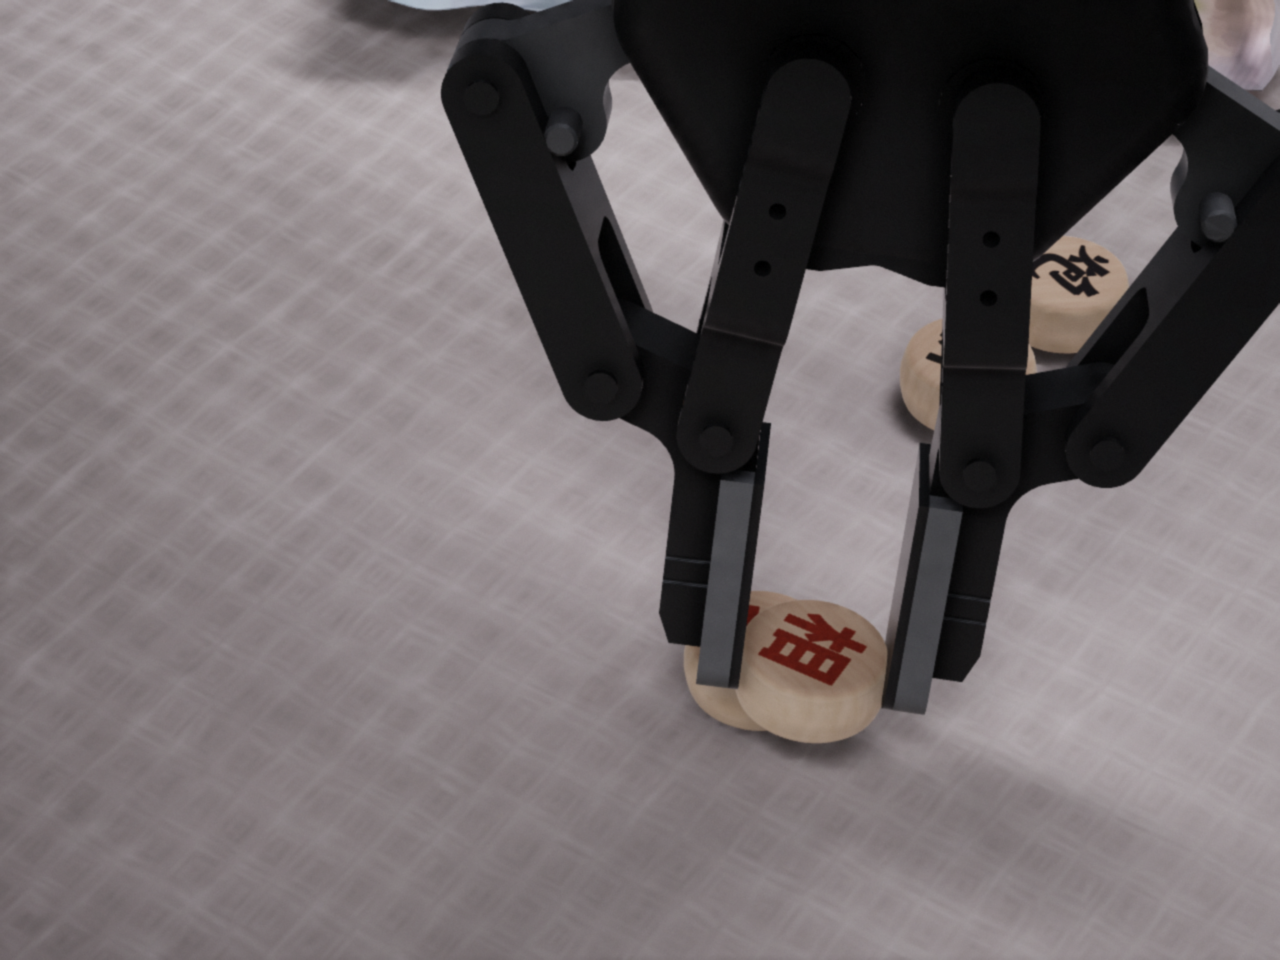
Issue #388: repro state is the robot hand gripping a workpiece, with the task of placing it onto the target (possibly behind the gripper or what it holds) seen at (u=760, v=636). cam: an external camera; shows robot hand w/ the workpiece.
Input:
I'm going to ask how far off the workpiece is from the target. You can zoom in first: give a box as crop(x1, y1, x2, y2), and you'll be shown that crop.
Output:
crop(570, 480, 1020, 930)
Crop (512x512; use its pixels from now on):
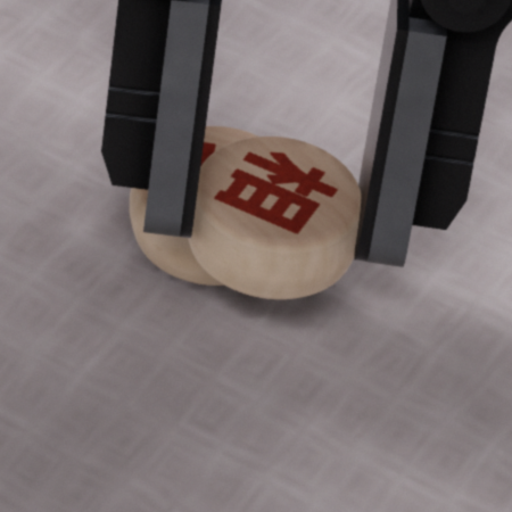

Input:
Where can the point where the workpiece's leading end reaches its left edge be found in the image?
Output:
(186, 235)

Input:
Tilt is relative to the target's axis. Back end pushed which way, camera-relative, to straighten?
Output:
Toward the camera.

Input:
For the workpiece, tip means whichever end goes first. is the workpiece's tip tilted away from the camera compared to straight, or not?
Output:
no

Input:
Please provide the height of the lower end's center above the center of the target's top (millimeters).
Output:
2.7 mm

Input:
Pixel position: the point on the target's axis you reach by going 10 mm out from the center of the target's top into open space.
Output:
(220, 128)

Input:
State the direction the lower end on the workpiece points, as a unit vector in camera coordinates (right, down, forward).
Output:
[-0.08, 0.77, 0.64]

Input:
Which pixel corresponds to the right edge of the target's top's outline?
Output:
(298, 185)

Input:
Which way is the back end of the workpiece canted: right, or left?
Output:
It's canted right.

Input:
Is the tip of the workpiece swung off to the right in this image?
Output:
No.

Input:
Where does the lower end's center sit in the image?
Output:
(270, 245)

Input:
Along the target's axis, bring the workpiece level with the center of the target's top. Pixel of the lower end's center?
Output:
(268, 258)

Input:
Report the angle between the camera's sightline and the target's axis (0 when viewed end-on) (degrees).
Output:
45°

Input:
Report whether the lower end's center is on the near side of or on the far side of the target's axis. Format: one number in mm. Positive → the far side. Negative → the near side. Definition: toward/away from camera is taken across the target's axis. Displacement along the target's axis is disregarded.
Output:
-14.9

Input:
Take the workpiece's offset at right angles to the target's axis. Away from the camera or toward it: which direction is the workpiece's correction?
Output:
Away from the camera.

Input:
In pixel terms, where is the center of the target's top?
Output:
(217, 178)
